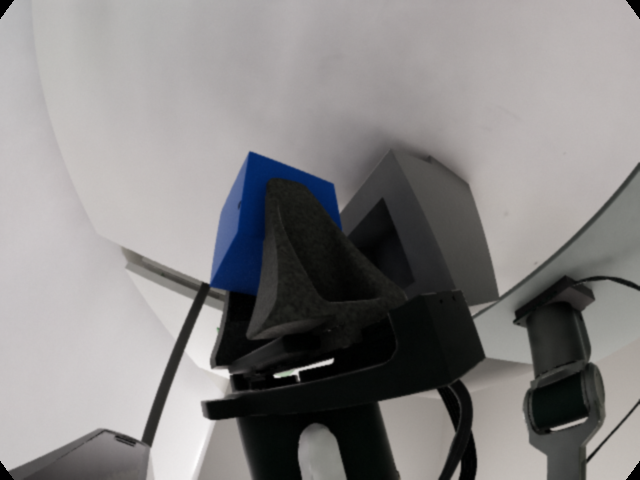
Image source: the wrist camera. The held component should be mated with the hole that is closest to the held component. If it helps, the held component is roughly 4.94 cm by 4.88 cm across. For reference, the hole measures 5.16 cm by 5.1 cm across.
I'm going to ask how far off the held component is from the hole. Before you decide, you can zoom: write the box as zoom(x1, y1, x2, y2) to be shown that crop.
zoom(170, 130, 470, 430)
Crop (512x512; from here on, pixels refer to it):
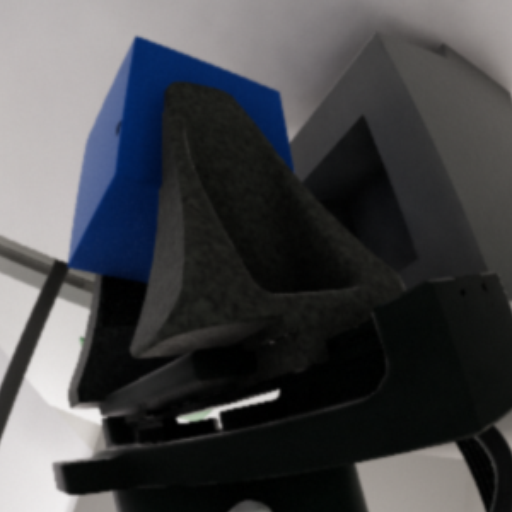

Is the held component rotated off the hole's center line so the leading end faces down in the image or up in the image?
Down

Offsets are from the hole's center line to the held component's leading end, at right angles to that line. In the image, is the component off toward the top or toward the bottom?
Top

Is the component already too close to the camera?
No

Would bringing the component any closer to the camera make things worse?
No

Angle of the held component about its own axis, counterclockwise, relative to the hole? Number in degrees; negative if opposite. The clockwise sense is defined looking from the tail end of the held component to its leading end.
1

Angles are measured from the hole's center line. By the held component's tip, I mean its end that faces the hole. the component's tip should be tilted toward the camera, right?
yes

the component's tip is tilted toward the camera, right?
no

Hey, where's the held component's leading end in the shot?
[248, 195]

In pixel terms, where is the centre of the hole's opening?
[342, 221]

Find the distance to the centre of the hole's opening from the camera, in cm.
15.3 cm

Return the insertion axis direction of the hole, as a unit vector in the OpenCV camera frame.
[0.89, 0.08, 0.45]

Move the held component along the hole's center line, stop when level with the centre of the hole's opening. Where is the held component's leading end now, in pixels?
[326, 201]

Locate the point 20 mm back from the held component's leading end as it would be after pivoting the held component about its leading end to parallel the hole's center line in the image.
[188, 190]
